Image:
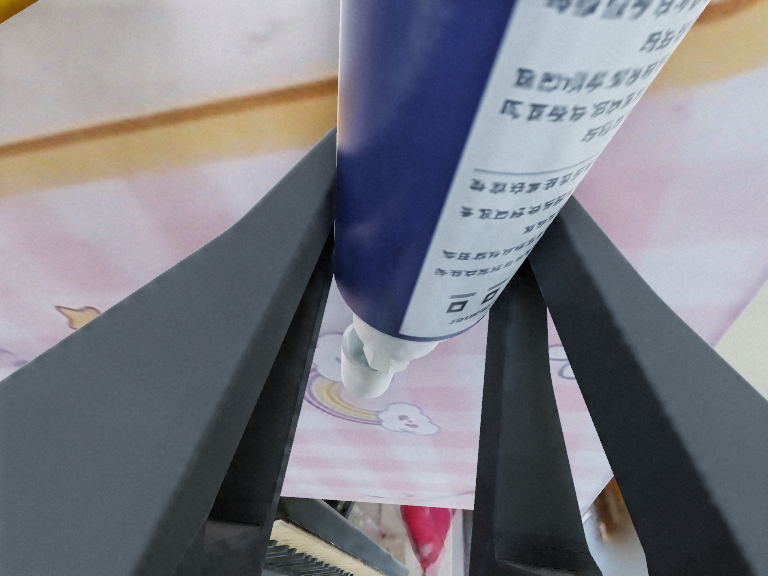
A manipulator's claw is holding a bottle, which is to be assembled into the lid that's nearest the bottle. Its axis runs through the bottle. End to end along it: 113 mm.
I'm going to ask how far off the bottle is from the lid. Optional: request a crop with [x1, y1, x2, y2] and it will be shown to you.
[300, 170, 550, 420]
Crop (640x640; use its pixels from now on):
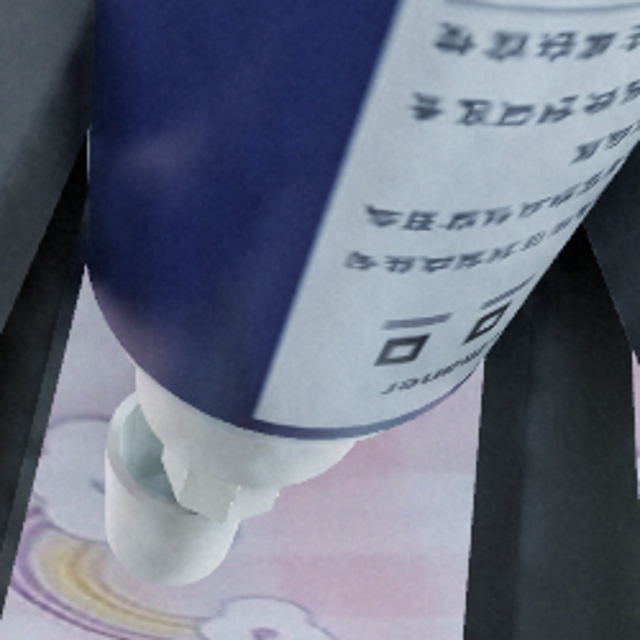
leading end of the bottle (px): (225, 463)
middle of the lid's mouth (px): (185, 444)
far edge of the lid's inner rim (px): (198, 389)
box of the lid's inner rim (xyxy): [119, 388, 251, 503]
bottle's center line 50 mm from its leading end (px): (316, 190)
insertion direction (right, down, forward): [-0.12, 0.60, 0.79]
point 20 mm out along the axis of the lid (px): (204, 346)
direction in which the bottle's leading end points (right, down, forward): [-0.12, 0.51, 0.85]
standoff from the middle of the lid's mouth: 6.5 mm
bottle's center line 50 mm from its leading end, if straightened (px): (312, 127)
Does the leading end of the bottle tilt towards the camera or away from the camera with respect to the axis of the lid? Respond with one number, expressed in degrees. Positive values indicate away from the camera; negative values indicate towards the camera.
7
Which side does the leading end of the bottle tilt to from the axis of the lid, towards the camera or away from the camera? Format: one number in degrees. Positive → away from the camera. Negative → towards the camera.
7
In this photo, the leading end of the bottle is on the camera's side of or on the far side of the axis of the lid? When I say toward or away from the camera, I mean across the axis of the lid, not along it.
camera's side
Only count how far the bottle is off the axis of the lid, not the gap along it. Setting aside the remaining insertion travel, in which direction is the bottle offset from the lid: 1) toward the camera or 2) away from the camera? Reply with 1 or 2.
1
